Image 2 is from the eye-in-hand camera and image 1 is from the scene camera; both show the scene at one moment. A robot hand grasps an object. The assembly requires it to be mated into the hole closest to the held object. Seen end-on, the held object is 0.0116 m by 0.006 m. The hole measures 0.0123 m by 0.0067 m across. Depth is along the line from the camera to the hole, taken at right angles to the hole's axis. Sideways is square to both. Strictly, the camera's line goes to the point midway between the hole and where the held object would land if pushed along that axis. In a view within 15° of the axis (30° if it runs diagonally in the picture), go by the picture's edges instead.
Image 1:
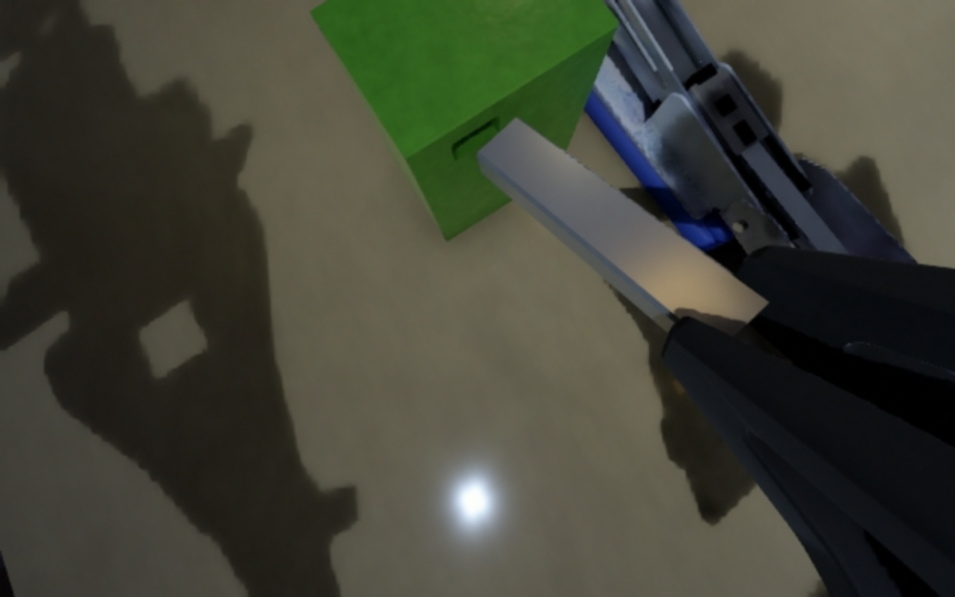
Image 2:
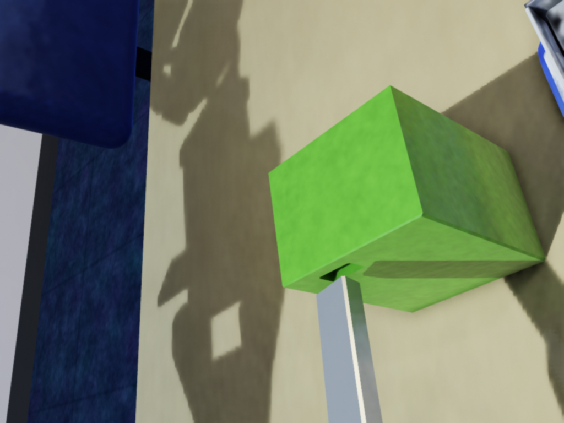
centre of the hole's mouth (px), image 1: (476, 139)
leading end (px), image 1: (499, 145)
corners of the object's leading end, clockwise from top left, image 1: (475, 153), (518, 114), (521, 137), (481, 173)
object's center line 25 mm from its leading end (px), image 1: (592, 218)
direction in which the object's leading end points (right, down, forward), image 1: [-0.64, -0.68, 0.34]
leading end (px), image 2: (336, 289)
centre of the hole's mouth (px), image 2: (341, 272)
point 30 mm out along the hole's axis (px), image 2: (360, 380)
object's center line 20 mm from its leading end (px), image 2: (345, 355)
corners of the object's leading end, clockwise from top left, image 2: (314, 296), (343, 274), (359, 282), (330, 303)
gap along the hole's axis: 0.7 cm
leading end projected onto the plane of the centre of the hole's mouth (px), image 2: (333, 267)
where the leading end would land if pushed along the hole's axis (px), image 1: (482, 120)
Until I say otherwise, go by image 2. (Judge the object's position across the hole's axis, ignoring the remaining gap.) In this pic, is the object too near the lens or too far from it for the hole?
Too near
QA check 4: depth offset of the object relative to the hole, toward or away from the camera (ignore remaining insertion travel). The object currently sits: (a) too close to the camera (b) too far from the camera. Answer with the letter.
a
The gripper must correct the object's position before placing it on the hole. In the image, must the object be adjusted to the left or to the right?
To the right
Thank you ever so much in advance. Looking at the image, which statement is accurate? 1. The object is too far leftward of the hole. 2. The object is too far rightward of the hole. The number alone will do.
1
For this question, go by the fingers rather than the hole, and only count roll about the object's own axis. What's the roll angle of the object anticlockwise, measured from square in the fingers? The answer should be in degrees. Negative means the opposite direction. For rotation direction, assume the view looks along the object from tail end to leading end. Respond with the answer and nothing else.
0.5
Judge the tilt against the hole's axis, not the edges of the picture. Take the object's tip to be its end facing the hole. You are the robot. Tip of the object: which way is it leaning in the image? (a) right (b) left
a
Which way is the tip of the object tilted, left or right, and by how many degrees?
Right, 1.7 degrees
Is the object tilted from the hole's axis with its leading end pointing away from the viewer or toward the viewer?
away
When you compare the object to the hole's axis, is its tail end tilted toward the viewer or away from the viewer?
toward
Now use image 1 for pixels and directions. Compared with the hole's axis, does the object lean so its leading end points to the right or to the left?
left
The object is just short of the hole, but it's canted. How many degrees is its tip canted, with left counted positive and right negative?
+13.5°
